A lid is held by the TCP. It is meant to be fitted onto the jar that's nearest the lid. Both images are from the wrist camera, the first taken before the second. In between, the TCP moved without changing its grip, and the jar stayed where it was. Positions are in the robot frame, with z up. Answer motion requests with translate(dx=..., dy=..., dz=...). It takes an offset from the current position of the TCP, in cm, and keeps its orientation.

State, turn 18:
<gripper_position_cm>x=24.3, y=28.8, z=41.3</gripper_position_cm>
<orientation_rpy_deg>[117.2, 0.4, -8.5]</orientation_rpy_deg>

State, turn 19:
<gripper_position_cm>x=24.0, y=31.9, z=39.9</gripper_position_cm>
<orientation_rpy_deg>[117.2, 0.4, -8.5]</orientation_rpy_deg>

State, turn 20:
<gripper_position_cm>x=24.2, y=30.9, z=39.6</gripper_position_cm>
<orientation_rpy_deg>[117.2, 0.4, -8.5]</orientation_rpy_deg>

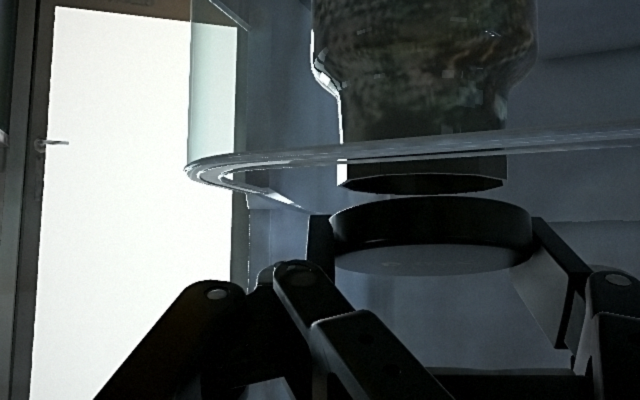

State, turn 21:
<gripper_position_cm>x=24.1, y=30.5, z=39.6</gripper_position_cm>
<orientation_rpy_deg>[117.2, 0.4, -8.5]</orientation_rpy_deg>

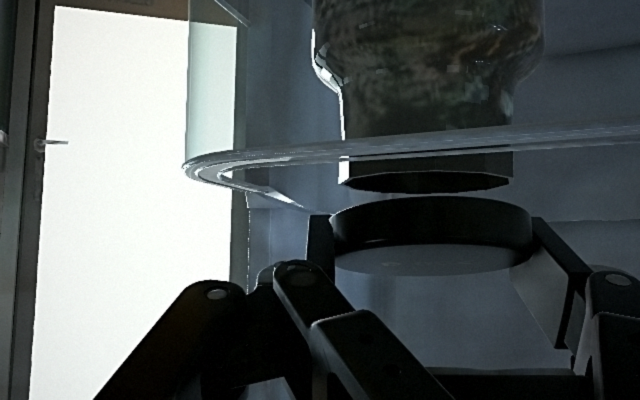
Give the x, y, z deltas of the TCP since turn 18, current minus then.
x=-0.2, y=1.7, z=-1.7

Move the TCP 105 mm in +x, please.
translate(dx=10.5, dy=0.0, dz=0.0)
